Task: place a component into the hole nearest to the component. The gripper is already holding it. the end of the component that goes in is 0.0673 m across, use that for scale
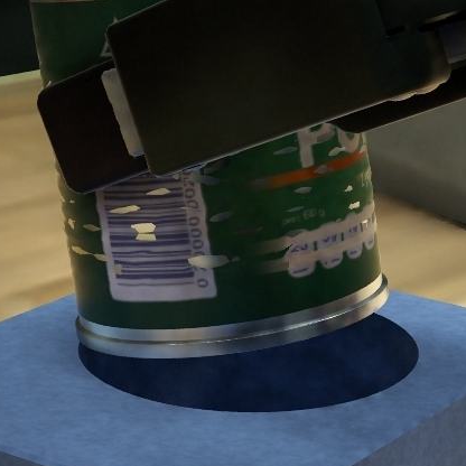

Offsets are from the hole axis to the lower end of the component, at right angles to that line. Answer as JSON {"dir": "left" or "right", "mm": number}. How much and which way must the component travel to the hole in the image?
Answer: {"dir": "right", "mm": 3.5}
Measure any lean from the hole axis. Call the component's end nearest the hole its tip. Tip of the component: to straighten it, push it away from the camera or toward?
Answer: Away
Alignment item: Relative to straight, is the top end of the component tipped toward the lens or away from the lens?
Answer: The top end is tipped 5° away from the lens.
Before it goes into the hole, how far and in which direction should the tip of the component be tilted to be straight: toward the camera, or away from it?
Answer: 5° away from the camera
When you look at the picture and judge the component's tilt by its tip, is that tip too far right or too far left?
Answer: The tip is too far right.
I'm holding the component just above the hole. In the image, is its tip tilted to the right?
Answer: Yes
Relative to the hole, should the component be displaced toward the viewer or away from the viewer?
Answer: Toward the viewer
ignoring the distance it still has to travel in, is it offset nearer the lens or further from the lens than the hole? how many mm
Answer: further from the lens, 3.5 mm
